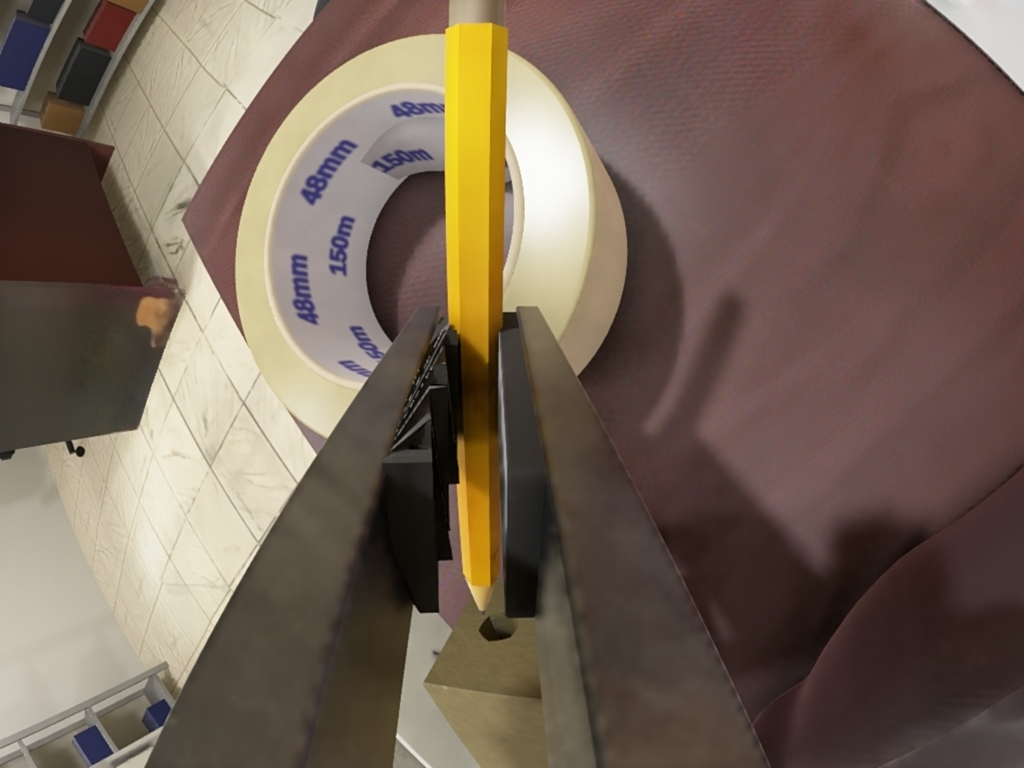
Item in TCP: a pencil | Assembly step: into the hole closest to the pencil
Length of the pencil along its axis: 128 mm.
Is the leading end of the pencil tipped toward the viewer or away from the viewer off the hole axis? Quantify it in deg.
Away, 17 degrees
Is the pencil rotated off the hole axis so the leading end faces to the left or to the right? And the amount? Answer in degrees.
Left, 11 degrees
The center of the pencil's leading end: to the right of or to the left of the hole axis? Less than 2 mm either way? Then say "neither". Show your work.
Leading end at (483, 614), hole at (499, 626)
Gap along the axis ≈ 5.6 mm
Pushed straight in, it lands at (489, 628)
Its miss has a component of 9.8 px to the left
Scale that way ≈ 3.95 px/mm
Offset = 9.8 / 3.95 = 2.5 mm
=> Left
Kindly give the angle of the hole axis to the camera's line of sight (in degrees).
46 degrees
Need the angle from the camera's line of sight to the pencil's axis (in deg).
33 degrees
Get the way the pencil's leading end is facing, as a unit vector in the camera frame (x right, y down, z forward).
[-0.02, 0.86, 0.51]
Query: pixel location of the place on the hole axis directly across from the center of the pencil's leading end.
(492, 611)
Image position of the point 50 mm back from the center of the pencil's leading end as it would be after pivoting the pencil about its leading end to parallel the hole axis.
(410, 436)
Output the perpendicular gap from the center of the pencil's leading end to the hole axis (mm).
2.5 mm
